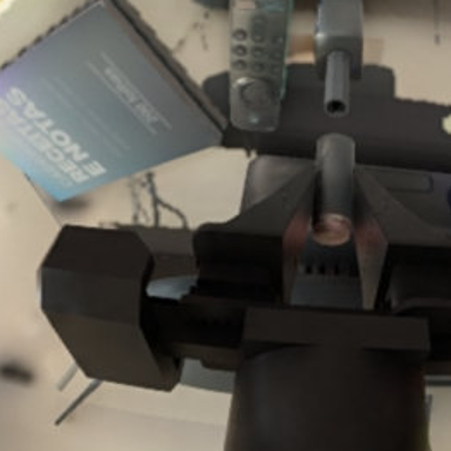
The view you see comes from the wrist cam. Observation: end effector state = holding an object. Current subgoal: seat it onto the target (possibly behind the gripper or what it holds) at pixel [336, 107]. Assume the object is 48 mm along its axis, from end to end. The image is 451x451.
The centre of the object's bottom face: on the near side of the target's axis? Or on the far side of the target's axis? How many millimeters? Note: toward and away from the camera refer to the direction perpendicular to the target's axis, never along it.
far side, 2 mm
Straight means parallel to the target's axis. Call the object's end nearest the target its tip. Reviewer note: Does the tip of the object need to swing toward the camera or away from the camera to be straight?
The tip needs to swing 7° away from the camera.
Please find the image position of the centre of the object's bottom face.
[335, 144]
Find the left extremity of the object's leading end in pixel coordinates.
[317, 143]
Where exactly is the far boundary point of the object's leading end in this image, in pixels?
[335, 155]
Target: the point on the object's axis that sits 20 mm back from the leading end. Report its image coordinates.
[333, 181]
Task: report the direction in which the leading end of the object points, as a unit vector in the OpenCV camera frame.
[0.06, -0.87, 0.49]
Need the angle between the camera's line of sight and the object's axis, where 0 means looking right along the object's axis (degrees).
54 degrees
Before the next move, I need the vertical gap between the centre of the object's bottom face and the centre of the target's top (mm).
23 mm
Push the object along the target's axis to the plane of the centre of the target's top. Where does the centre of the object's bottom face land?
[337, 110]
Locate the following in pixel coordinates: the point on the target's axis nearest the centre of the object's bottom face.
[334, 141]
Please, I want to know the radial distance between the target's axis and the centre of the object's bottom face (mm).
2 mm
